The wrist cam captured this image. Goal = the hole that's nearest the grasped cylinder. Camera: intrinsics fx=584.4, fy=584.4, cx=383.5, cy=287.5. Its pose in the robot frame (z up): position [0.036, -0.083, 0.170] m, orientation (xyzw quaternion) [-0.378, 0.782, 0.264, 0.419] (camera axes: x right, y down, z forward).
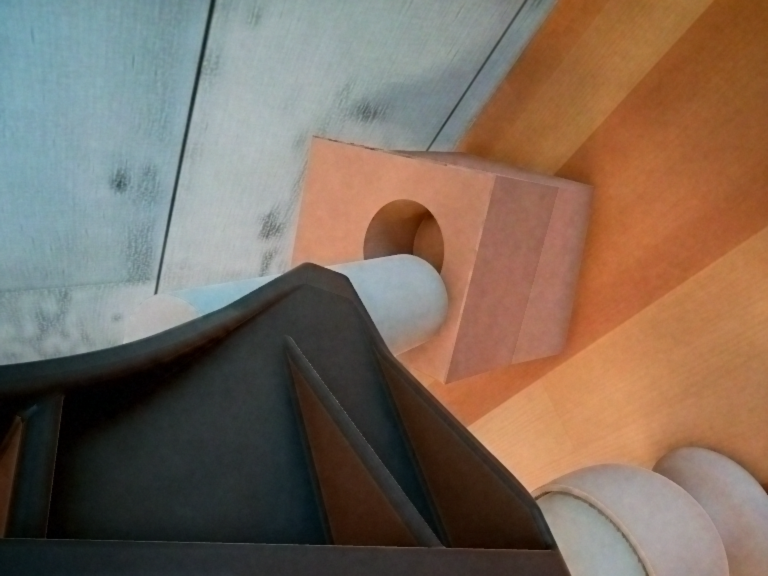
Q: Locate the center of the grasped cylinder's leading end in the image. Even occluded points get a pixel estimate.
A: (406, 300)

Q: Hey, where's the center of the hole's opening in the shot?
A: (401, 251)

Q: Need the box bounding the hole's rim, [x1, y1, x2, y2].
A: [363, 198, 444, 302]

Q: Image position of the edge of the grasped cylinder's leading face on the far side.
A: (367, 301)

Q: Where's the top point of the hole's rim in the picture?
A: (398, 199)

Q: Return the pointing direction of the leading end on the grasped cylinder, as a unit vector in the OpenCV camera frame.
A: [0.51, -0.13, 0.85]

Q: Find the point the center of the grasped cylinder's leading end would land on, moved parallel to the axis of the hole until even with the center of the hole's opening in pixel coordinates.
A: (411, 299)

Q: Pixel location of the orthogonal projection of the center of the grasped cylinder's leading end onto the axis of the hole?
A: (395, 251)

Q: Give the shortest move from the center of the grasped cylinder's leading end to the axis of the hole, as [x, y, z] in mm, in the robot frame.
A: [14.5, -6.3, 0.4]

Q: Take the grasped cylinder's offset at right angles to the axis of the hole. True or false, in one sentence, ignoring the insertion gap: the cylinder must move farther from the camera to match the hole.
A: True, it must move farther from the camera.

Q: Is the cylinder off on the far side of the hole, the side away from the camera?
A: No

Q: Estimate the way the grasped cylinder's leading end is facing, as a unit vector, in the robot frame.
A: [0.31, 0.36, -0.88]

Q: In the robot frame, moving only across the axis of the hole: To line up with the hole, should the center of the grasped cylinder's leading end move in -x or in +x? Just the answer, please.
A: +x

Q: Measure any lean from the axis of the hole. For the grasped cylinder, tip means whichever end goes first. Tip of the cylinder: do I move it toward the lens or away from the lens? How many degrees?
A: Toward the lens, 10°

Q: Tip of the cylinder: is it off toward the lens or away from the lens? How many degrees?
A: Away from the lens, 10°

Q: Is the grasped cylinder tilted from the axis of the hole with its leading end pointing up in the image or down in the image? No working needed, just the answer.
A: up
